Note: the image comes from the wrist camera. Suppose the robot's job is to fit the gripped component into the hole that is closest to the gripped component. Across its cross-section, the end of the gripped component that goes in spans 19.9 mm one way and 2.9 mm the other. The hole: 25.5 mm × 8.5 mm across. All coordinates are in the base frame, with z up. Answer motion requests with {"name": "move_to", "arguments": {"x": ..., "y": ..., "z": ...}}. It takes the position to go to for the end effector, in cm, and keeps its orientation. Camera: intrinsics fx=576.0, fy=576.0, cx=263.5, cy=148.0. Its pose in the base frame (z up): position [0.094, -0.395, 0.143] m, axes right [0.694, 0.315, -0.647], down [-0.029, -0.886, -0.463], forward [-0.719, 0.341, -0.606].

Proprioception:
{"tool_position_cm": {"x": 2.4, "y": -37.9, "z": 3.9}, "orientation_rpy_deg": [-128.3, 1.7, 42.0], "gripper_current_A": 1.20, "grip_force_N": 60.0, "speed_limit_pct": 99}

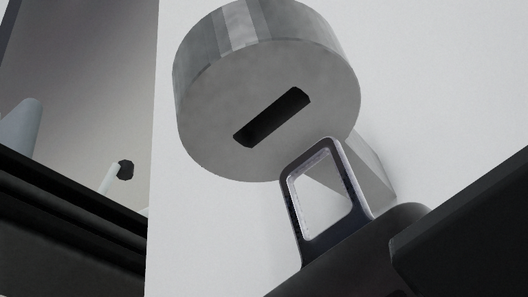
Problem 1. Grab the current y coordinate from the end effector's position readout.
-37.9
